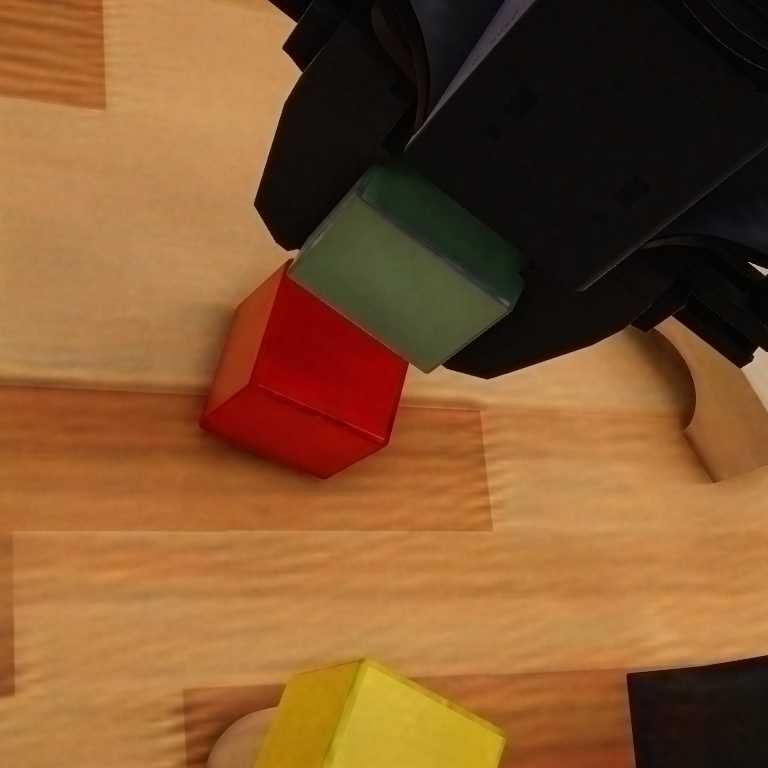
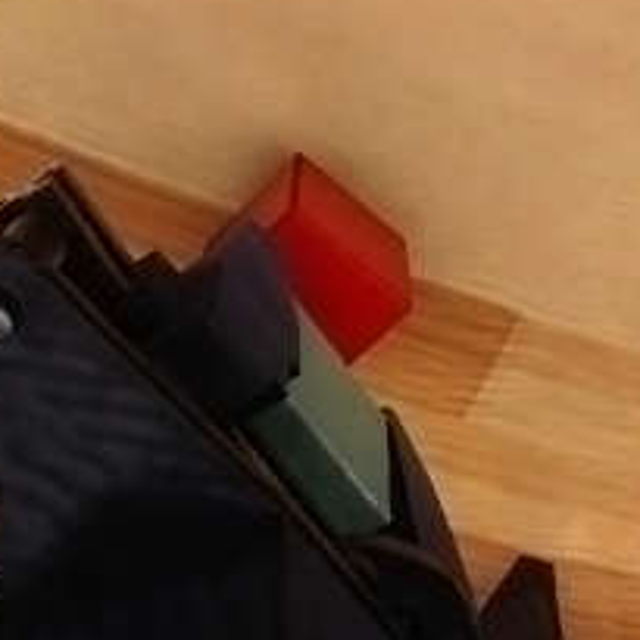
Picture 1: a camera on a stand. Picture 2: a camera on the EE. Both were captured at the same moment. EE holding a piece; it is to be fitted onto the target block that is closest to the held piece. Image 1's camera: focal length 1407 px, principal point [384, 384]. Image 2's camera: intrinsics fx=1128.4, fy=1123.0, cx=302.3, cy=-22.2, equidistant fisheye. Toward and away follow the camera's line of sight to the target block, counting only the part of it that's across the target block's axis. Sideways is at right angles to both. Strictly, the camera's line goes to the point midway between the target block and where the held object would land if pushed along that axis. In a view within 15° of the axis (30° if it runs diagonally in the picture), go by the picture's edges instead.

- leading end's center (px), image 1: [392, 263]
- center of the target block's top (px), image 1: [340, 350]
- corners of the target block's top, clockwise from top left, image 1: [291, 253], [423, 315], [390, 447], [249, 387]
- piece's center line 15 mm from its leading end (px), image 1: [432, 224]
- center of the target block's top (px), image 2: [300, 312]
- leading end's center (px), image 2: [254, 395]
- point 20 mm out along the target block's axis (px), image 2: [296, 370]
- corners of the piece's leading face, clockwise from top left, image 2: [119, 368], [279, 275], [389, 418], [232, 502]
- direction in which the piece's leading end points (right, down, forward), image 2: [0.03, -0.15, 0.99]
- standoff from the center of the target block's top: 36.5 mm
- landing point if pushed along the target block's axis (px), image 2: [269, 284]
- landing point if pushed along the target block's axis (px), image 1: [304, 331]

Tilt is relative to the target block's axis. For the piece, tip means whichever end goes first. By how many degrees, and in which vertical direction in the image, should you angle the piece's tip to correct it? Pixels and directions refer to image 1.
3.5° up

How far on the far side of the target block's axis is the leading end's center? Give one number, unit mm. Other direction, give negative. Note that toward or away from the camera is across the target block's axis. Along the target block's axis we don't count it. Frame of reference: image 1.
-3.9

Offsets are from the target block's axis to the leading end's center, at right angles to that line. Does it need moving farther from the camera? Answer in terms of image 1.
Yes.

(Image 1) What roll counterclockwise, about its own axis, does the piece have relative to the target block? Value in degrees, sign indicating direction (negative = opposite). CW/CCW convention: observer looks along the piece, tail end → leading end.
-13.6

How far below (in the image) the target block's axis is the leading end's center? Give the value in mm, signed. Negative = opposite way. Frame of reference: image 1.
-6.9

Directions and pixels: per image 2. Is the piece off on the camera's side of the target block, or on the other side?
the camera's side

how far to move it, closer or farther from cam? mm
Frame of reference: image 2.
farther, 5.1 mm
